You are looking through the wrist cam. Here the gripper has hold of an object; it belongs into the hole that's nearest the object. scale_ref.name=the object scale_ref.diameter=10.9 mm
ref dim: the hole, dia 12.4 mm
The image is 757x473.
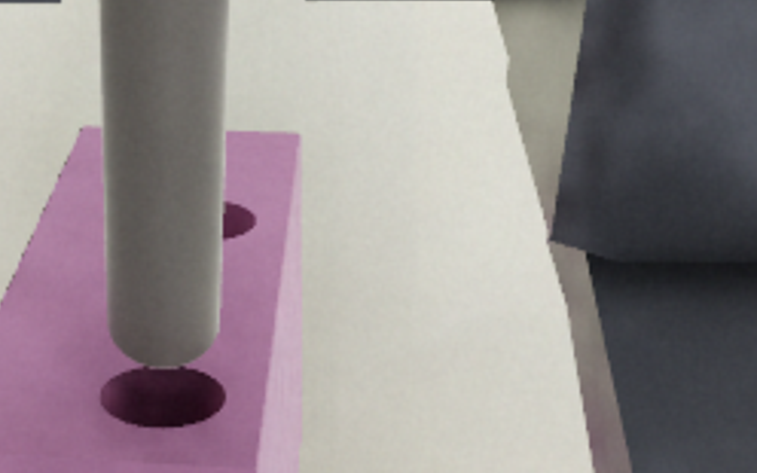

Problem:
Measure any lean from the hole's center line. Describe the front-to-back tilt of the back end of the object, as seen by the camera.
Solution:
Leaning toward the camera
